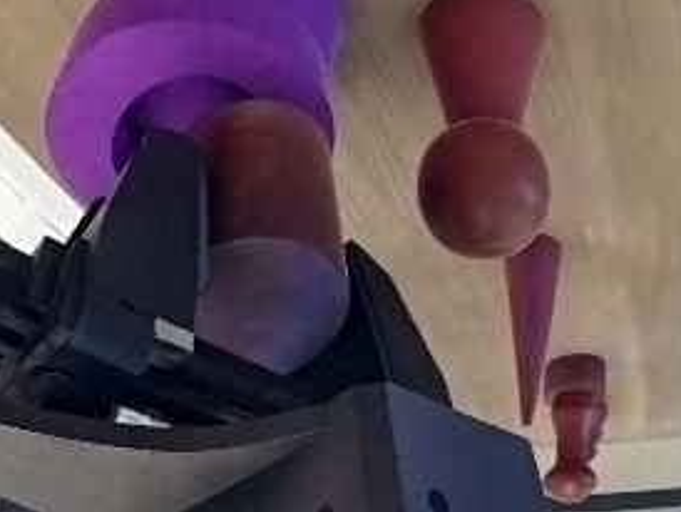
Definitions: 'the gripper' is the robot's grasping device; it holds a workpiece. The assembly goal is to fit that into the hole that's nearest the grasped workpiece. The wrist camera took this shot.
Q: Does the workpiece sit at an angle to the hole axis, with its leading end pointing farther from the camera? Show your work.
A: If it were straight, the workpiece would be seen about 43° from end-on
It's seen about 39° from end-on
Its tail end leans 43 - 39 = 4° closer to the camera, so its leading end points farther from the camera
Final answer: Yes

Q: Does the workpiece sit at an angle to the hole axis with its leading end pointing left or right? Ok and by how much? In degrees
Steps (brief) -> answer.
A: Leading end at x=244, y=178
30 mm back along its center line: x=242, y=281
If it were straight, that would be at x=244, y=290
The difference has a component of 3.3 px left
At about 5.49 px/mm, that's 3.3 / 5.49 = 0.6 mm
Its tail end leans asin(0.6 / 30) = 1° that way, so its leading end points right
Final answer: 1 deg right

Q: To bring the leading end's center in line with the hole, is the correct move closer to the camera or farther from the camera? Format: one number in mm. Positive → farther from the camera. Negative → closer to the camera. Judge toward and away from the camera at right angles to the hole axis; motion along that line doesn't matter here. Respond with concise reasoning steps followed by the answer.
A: Leading end at x=244, y=178, hole at x=188, y=148
Gap along the axis ≈ 13.1 mm
Pushed straight in, it lands at x=244, y=138
Its miss has a component of 12.0 px closer to the camera
Scale that way ≈ 3.3 px/mm
Offset = 12.0 / 3.3 = 3.6 mm
Final answer: 3.6

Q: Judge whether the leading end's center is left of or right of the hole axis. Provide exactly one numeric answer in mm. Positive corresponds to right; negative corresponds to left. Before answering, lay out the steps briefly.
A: Leading end at x=244, y=178, hole at x=188, y=148
Gap along the axis ≈ 13.1 mm
Pushed straight in, it lands at x=244, y=138
Its miss has a component of 56.2 px right
Scale that way ≈ 4.33 px/mm
Offset = 56.2 / 4.33 = 13.0 mm
Final answer: 13.0

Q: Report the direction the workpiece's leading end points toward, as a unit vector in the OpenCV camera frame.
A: [-0.02, -0.60, 0.80]
